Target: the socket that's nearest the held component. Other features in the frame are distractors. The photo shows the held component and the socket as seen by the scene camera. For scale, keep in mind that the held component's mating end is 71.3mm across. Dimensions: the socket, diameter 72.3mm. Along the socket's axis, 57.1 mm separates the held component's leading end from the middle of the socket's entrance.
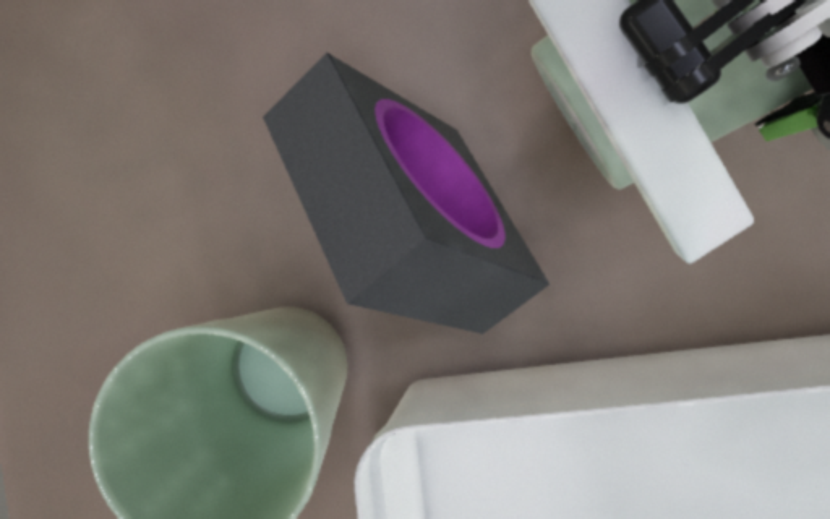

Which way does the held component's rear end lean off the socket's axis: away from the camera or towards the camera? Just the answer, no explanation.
Away
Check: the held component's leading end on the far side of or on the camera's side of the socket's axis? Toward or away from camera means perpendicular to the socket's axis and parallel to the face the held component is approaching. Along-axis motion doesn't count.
Camera's side
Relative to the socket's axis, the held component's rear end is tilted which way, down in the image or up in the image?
Down
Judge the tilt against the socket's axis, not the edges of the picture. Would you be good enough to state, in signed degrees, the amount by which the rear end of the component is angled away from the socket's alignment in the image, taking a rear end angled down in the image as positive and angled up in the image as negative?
+8°
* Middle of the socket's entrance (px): (442, 172)
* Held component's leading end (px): (572, 121)
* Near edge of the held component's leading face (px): (580, 120)
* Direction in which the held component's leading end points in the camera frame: [-0.84, 0.52, 0.17]
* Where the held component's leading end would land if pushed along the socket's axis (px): (466, 208)
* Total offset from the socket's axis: 20.3 mm
